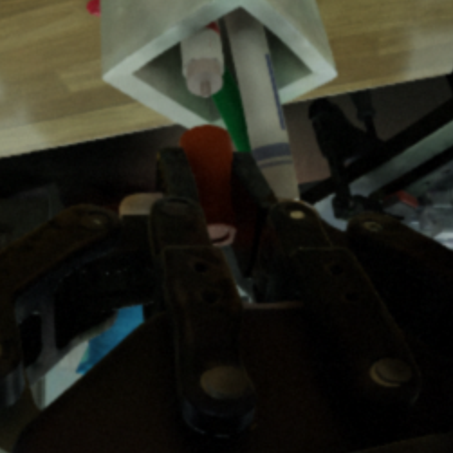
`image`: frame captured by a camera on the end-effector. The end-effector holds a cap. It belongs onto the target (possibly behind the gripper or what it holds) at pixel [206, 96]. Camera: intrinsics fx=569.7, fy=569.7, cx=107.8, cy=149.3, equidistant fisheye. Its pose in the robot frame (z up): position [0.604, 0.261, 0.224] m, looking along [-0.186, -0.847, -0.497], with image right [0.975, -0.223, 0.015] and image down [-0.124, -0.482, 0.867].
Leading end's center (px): (205,140)
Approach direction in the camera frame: [-0.01, -0.87, 0.50]
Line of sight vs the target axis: 55 degrees
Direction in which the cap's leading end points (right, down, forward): [0.02, -0.80, 0.60]
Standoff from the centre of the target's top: 18.7 mm
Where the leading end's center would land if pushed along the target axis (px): (199,90)
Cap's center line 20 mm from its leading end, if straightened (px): (211,200)
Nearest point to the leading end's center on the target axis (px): (212,145)
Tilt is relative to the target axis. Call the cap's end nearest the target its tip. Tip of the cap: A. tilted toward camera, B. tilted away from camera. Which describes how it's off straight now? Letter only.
B
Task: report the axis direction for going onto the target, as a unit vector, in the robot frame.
[0.00, 0.00, -1.00]
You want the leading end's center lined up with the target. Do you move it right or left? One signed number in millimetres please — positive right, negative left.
2.1
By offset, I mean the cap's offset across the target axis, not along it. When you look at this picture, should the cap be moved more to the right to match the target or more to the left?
right
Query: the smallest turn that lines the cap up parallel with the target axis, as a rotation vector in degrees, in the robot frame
[7, 0, 0]
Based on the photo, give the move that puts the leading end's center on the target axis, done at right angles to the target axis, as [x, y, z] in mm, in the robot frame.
[2.1, -3.6, 0.0]
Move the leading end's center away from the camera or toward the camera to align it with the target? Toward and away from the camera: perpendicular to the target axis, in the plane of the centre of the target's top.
Away
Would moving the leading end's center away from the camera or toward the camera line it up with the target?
Away
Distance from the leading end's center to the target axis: 4.2 mm
